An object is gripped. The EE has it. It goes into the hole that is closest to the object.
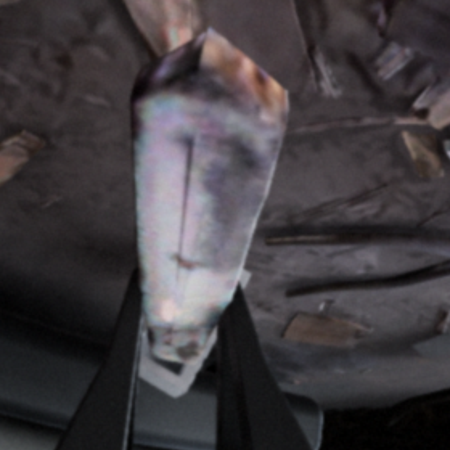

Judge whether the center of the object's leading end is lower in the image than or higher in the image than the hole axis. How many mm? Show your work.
Leading end at (174, 352), hole at (163, 351)
Gap along the axis ≈ 9.8 mm
Pushed straight in, it lands at (170, 356)
Its miss has a component of 4.5 px toward the bottom of the picture
Scale that way ≈ 1.93 px/mm
Offset = 4.5 / 1.93 = 2.3 mm
So: 2.3 mm lower
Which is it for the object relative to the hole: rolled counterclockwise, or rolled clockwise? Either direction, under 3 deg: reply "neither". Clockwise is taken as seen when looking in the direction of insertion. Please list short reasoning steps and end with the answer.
Across its leading end, its midline runs from (152, 348) to (195, 356)
Matched to the hole, that would run from (155, 341) to (193, 363)
So it's rolled about 19° counterclockwise
So: Counterclockwise
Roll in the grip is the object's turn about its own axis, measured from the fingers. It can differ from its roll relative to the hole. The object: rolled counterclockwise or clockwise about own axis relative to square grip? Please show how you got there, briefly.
Across its leading end, its midline runs from (152, 348) to (195, 356)
Square in the fingers, that would run from (152, 351) to (196, 353)
So it's rolled about 9° clockwise
So: Clockwise
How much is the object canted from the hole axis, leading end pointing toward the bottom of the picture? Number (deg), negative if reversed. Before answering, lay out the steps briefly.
Leading end at (174, 352)
50 mm back along its center line: (178, 324)
If it were straight, that would be at (197, 327)
The difference has a component of 2.6 px toward the top of the picture
At about 2.59 px/mm, that's 2.6 / 2.59 = 1.0 mm
Its rear end leans asin(1.0 / 50) = 1° that way, so its leading end points toward the bottom of the picture
So: 1
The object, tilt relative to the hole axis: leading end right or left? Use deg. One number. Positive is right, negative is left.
8
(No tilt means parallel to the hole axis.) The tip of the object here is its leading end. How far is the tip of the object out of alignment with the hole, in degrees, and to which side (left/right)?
8 degrees, right
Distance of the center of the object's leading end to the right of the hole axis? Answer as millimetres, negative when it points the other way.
3.7
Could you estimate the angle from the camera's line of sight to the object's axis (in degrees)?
12
